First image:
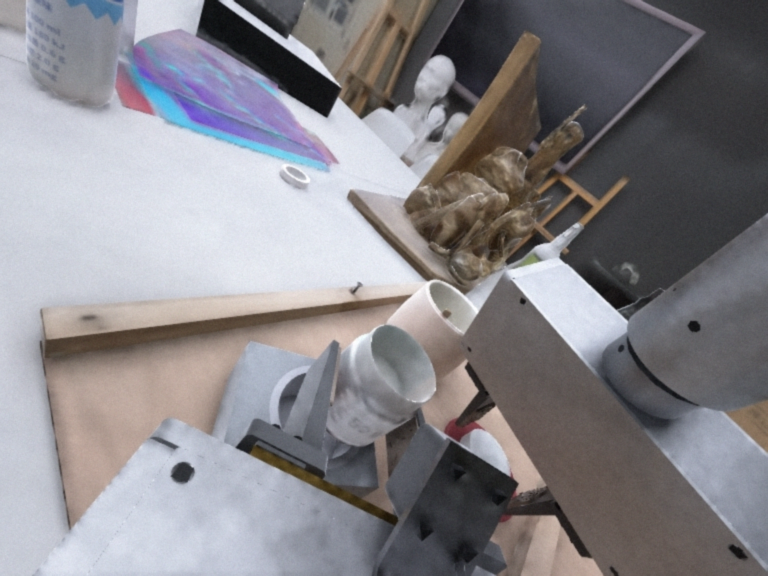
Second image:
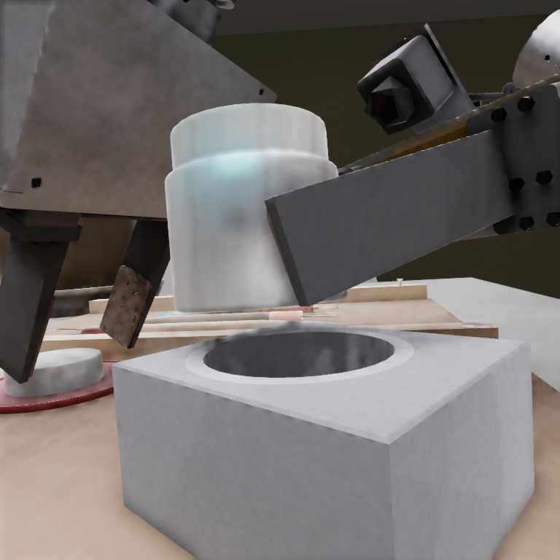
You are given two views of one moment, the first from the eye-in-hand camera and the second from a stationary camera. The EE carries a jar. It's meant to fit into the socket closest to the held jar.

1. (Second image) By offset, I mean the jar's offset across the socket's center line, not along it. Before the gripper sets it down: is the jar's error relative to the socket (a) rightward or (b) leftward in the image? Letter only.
b
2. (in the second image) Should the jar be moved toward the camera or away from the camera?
toward the camera
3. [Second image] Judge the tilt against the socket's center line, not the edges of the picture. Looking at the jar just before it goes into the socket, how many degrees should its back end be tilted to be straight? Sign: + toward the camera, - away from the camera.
+4.2°
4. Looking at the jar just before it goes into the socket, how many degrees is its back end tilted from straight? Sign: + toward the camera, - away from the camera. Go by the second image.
-4.2°
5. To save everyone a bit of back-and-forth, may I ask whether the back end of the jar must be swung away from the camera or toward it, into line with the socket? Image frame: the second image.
Toward
